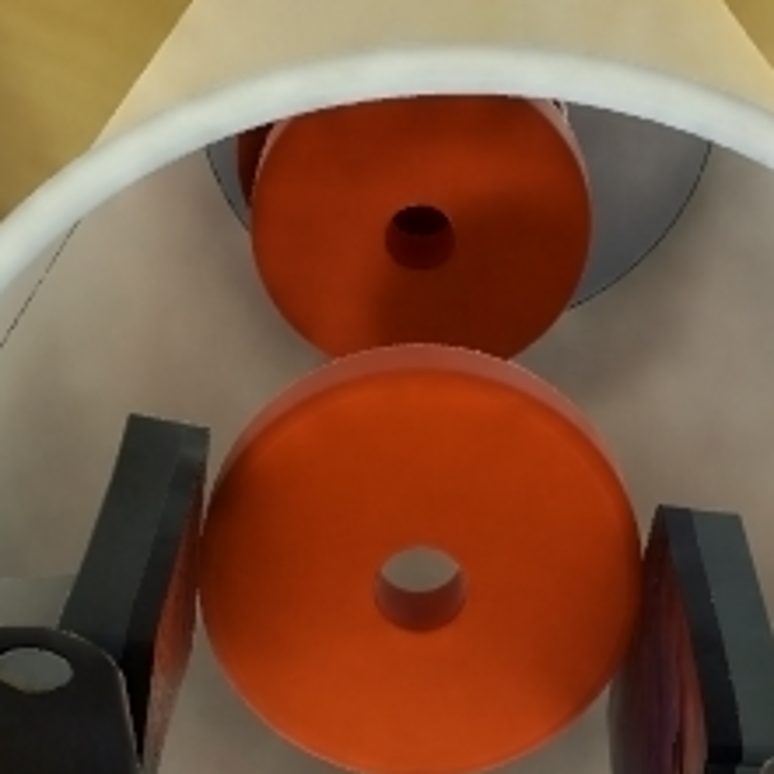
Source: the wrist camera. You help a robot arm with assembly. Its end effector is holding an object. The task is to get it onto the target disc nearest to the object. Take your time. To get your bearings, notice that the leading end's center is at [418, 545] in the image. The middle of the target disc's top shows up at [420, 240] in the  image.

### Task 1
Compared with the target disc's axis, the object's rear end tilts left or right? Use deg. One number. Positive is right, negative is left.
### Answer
+1
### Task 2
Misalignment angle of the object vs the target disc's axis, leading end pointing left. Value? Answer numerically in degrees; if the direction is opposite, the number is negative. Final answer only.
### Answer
+1
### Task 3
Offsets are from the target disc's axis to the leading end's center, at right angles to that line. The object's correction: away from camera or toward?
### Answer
Toward the camera.
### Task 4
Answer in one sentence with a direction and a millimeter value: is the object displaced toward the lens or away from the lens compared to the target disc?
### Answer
It is displaced 2.1 mm away from the lens.
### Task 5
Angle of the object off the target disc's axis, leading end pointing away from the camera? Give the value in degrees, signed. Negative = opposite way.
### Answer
+12
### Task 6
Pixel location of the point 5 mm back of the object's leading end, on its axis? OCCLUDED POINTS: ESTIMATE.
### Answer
[419, 567]
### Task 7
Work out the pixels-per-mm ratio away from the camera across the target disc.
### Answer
8.4
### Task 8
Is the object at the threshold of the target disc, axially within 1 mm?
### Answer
no
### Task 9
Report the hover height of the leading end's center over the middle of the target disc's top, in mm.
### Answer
54.8
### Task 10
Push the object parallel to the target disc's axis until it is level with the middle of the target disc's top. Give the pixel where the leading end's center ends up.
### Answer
[423, 258]
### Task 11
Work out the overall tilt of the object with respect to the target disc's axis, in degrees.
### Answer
12
